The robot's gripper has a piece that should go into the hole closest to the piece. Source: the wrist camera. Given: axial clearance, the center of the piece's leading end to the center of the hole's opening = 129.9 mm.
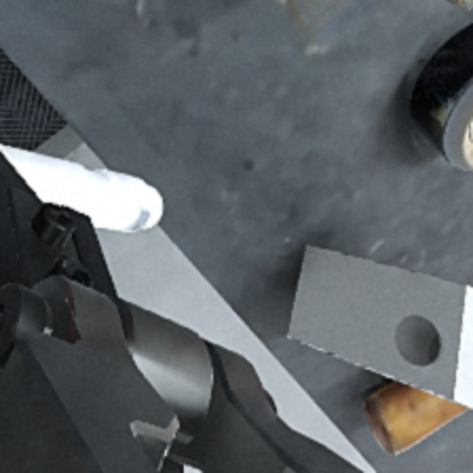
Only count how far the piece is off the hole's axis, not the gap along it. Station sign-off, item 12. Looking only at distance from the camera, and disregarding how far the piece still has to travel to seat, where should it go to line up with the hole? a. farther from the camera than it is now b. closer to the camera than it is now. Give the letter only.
b
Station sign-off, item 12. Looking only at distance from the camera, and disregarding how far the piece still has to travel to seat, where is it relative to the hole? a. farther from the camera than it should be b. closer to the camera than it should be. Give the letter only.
a
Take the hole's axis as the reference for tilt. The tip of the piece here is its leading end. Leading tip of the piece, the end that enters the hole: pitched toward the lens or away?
Away
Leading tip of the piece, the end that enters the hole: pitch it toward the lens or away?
Toward the lens
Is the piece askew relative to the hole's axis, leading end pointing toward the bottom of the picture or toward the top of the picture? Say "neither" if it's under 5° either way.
Up
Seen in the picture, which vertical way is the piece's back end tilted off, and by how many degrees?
Down, 8°
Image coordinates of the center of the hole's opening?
(417, 340)
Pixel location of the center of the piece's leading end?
(149, 207)
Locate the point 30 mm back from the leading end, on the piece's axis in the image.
(68, 191)
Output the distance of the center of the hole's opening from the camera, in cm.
28.3 cm
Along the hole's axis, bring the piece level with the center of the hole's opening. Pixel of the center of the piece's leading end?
(402, 333)
